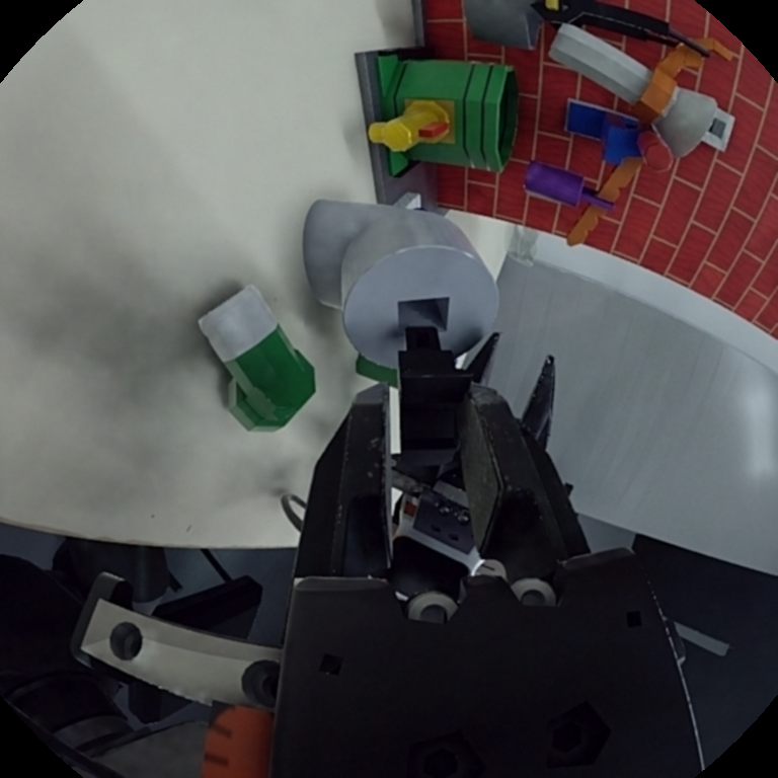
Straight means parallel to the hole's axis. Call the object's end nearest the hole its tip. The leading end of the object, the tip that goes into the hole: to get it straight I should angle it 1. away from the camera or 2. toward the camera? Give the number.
2
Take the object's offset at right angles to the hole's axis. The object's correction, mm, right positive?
3.0 mm
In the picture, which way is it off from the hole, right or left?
left
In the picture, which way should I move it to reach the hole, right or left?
right
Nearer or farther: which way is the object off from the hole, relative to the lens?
Farther
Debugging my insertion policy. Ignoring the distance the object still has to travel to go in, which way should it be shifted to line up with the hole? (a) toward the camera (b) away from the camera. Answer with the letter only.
a
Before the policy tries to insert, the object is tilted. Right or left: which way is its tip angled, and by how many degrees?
Right, 4.7 degrees
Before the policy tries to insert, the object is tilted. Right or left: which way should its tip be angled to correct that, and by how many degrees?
Left, 4.7 degrees
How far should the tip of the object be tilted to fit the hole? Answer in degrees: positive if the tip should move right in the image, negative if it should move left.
-4.7°
